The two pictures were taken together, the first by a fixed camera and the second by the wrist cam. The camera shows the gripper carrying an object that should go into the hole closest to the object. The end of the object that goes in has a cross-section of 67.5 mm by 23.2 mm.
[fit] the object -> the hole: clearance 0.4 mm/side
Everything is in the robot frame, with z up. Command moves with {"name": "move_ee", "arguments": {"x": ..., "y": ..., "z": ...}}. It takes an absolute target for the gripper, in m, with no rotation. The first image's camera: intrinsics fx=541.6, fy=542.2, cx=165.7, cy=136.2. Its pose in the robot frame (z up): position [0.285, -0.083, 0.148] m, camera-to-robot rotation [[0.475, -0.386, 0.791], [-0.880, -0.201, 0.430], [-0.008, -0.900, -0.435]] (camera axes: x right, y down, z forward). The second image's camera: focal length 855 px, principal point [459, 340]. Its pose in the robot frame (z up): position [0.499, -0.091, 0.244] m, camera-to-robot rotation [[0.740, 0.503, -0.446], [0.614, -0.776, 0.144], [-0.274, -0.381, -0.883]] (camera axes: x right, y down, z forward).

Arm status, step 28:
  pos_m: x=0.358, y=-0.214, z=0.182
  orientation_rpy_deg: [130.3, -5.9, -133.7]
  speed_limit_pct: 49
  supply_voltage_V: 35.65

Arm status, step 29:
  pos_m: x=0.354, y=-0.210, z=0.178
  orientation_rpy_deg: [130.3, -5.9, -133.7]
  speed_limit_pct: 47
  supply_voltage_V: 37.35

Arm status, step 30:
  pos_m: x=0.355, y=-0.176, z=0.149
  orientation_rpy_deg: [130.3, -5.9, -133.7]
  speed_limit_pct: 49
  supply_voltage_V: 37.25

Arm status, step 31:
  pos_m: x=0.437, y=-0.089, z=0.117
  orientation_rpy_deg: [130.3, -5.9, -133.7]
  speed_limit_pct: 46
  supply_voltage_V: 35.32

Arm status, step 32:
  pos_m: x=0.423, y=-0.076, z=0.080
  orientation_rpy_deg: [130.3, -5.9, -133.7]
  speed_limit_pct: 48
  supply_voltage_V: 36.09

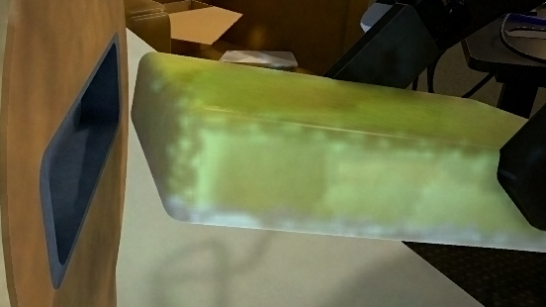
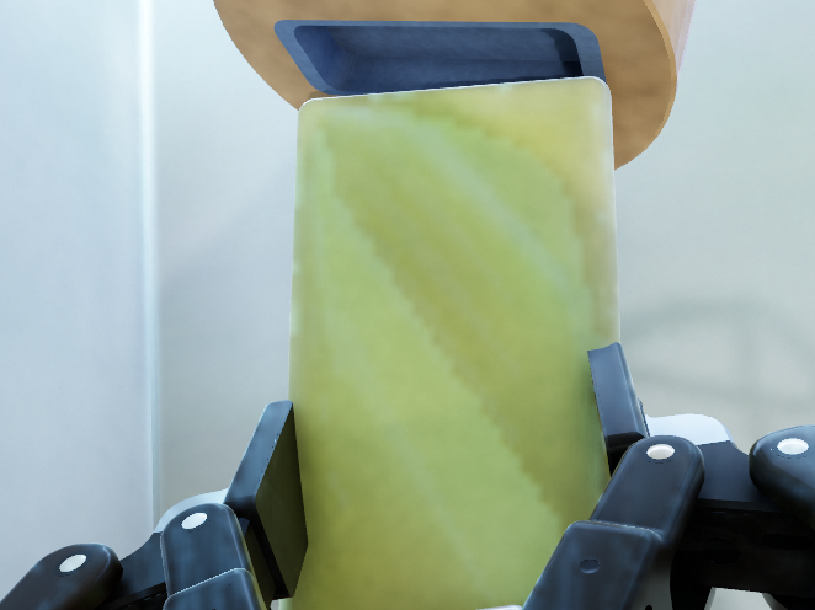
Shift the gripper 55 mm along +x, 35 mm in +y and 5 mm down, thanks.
{"name": "move_ee", "arguments": {"x": 0.478, "y": -0.041, "z": 0.075}}
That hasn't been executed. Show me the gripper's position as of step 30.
x=0.355, y=-0.176, z=0.149
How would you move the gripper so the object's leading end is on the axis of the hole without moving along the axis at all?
{"name": "move_ee", "arguments": {"x": 0.416, "y": -0.079, "z": 0.080}}
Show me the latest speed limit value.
48%
